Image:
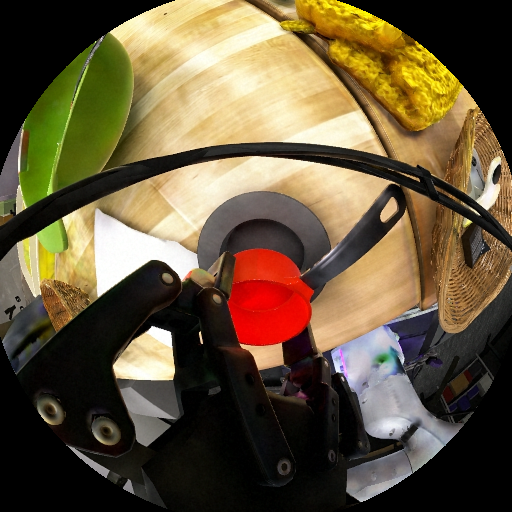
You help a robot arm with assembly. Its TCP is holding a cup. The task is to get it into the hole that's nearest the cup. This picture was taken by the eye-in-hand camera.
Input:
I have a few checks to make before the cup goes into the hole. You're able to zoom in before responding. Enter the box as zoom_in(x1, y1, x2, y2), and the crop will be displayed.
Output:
zoom_in(190, 130, 410, 350)
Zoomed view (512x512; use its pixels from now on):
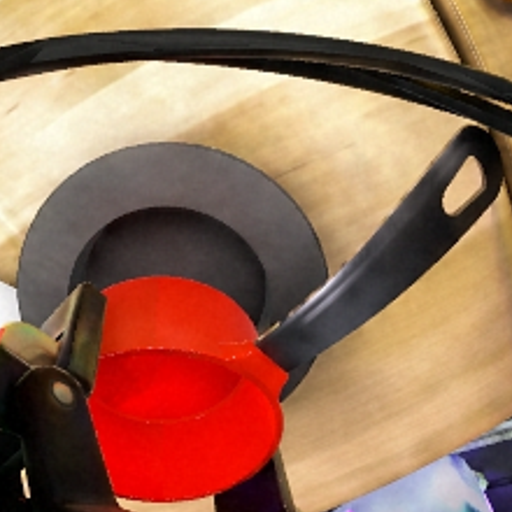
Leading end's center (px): (160, 359)
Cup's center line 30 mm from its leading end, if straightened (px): (143, 417)
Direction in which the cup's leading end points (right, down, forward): [0.02, -0.54, 0.84]

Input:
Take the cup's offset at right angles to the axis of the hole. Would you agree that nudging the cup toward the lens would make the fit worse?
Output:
No

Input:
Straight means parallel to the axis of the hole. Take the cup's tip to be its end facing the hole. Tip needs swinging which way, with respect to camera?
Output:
Away from the camera.

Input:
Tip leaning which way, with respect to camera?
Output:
Toward the camera.
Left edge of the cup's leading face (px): (63, 340)
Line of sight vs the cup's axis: 41°
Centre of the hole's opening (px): (167, 310)

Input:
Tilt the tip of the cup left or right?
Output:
Right

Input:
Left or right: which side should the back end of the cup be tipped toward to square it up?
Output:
Left
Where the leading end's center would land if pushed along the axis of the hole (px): (164, 346)
